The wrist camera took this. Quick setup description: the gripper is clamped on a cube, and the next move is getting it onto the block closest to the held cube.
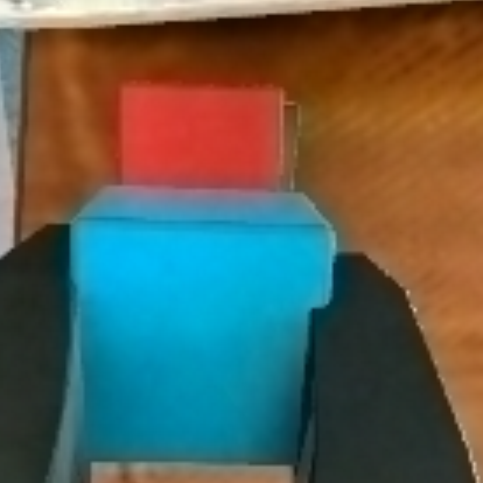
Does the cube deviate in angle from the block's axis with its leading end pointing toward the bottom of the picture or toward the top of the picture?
up

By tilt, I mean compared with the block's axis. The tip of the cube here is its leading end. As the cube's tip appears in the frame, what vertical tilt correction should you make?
Tip tilted down
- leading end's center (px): (200, 289)
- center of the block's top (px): (198, 254)
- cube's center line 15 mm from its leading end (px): (200, 317)
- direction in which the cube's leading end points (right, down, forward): [-0.04, -0.28, 0.96]
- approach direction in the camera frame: [-0.04, -0.23, 0.97]

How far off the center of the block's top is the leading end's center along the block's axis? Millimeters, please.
Hard to tell when looking along the axis: about 22 to 39 mm. A side view would help.
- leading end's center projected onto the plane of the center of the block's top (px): (201, 255)
